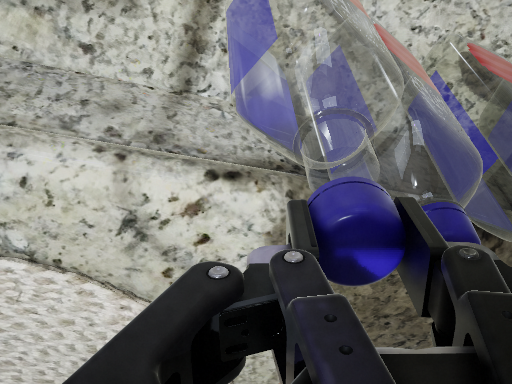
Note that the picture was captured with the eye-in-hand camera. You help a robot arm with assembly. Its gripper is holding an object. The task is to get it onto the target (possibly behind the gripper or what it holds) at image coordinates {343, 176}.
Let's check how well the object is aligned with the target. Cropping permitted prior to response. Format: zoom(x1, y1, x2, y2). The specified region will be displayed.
zoom(220, 90, 440, 310)
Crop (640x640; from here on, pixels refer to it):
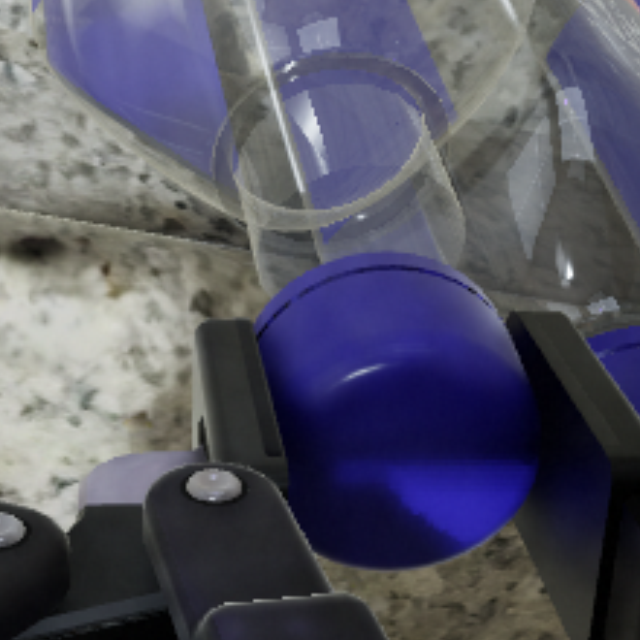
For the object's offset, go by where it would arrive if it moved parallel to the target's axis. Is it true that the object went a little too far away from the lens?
Yes
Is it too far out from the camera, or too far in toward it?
Too far out from the camera, 3.0 mm.
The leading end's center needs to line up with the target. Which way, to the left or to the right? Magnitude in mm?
right, 2.7 mm
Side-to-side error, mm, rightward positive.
-2.7 mm
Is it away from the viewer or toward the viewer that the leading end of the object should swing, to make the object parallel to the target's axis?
toward
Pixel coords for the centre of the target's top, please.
[360, 250]
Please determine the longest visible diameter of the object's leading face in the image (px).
270 px
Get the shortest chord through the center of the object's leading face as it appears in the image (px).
221 px
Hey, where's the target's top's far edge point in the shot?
[382, 323]
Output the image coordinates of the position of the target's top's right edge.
[464, 218]
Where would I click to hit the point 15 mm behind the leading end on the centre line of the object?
[395, 444]
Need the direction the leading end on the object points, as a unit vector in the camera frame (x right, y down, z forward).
[-0.01, -0.50, 0.87]
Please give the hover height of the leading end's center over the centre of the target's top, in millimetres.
17.0 mm
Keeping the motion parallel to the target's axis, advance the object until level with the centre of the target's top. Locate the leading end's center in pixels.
[344, 274]
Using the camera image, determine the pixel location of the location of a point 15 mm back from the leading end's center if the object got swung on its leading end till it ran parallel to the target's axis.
[401, 465]
